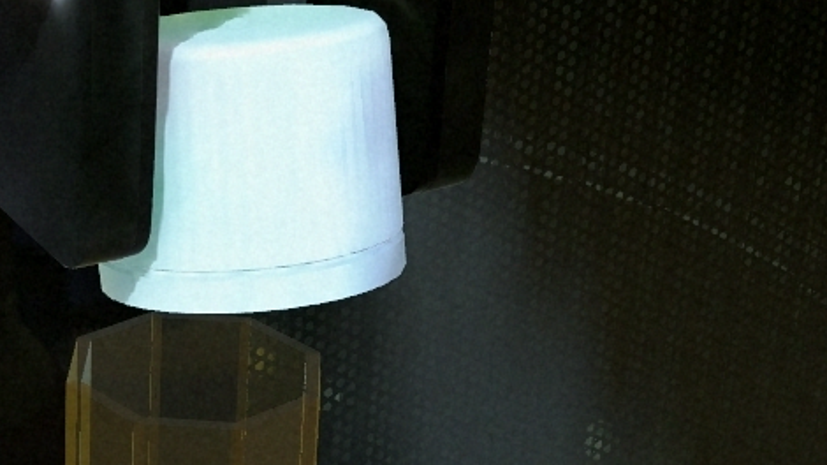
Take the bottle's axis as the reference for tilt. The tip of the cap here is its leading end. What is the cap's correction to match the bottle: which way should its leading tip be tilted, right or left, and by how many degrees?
Left, 7 degrees

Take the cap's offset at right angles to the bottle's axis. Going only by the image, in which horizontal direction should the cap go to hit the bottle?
Leftward

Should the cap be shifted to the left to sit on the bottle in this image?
Yes

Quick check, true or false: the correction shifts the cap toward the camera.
True

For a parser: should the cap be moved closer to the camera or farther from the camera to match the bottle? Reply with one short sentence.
It should be moved closer to the camera.

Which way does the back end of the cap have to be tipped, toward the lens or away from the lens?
Toward the lens
